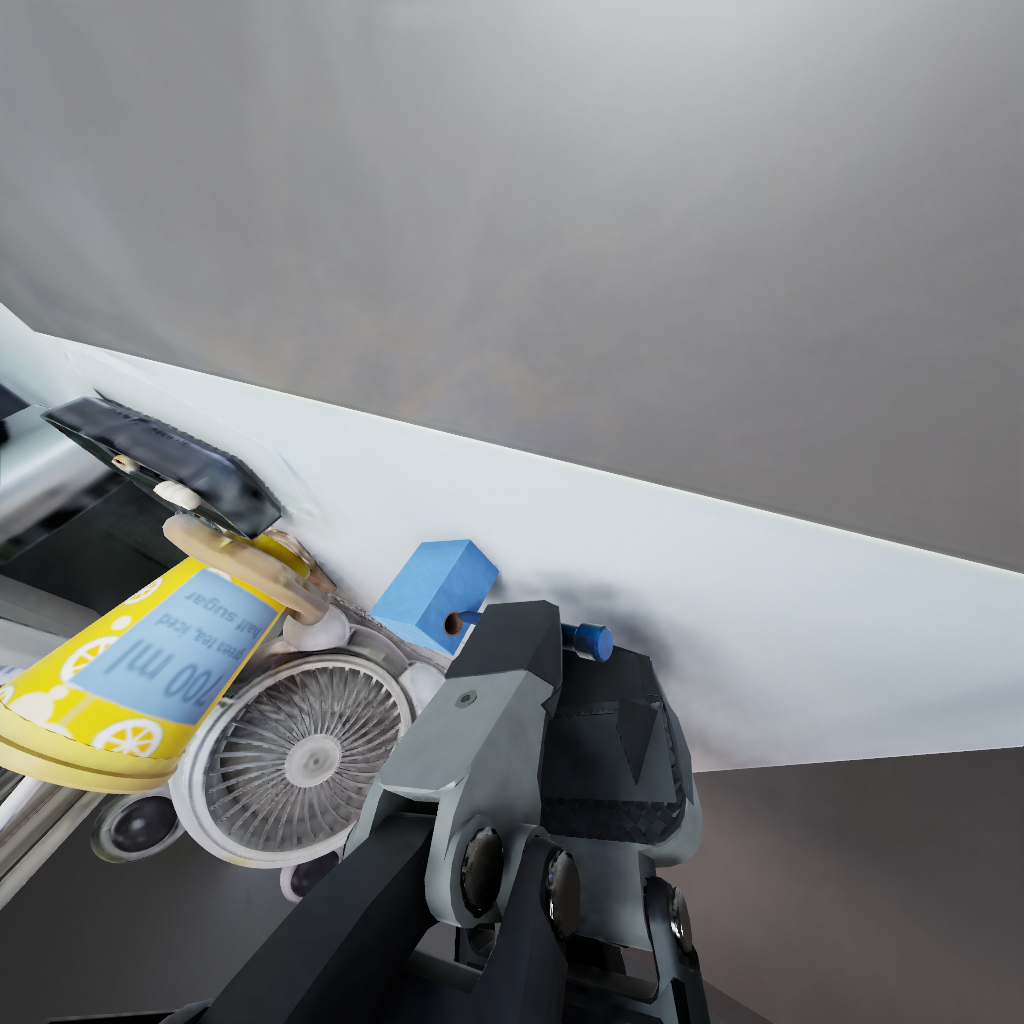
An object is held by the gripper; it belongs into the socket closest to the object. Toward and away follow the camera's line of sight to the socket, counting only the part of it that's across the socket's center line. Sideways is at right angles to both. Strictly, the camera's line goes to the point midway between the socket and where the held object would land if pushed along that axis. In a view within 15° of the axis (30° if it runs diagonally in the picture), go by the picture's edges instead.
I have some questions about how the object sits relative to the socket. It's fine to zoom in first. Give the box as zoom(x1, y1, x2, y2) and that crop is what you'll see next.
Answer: zoom(410, 580, 510, 680)
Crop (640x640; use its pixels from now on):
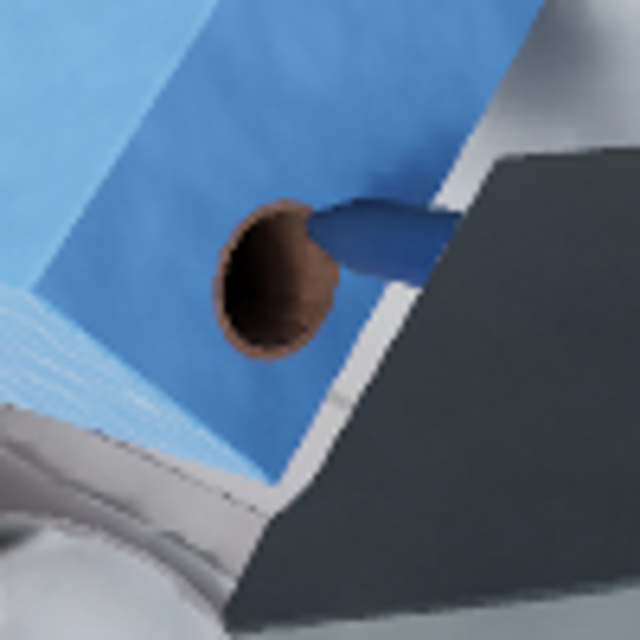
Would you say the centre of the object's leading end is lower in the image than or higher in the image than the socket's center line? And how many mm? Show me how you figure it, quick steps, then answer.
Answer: Leading end at (316,225), socket at (277,279)
Gap along the axis ≈ 0.4 mm
Pushed straight in, it lands at (312,224)
Its miss has a component of 60.6 px up in the image
Scale that way ≈ 19.62 px/mm
Offset = 60.6 / 19.62 = 3.1 mm
=> Higher, 3.1 mm
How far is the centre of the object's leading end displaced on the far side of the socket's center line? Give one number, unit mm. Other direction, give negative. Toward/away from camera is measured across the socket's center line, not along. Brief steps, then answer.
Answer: Leading end at (316,225), socket at (277,279)
Gap along the axis ≈ 0.4 mm
Pushed straight in, it lands at (312,224)
Its miss has a component of 22.6 px away from the camera
Scale that way ≈ 14.71 px/mm
Offset = 22.6 / 14.71 = 1.5 mm
=> 1.5
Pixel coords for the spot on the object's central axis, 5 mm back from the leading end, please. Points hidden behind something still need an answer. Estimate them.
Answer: (375,237)
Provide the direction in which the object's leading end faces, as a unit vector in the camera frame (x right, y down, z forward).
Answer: [-0.72, 0.08, 0.69]
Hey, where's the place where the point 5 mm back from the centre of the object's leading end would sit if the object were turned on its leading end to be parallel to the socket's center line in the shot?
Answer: (375,235)
